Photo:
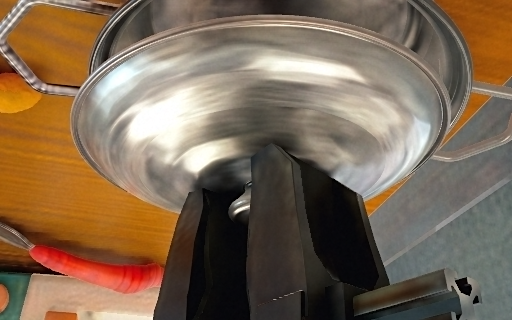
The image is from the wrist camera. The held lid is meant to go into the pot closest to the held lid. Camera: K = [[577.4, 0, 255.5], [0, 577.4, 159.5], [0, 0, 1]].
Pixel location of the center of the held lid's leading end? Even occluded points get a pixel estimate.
(261, 134)
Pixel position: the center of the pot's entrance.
(277, 108)
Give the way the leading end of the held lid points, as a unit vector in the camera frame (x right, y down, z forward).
[-0.02, -0.88, 0.47]
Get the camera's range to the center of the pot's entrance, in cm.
15.7 cm
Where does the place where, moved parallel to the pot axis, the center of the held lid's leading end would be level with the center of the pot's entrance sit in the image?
(262, 108)
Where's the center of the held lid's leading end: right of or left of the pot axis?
Left
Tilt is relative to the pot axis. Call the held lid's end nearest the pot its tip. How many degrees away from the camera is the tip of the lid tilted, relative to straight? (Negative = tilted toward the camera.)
-3°
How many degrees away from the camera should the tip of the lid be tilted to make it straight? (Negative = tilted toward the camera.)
3°
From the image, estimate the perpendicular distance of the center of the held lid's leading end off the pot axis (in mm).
4.1 mm
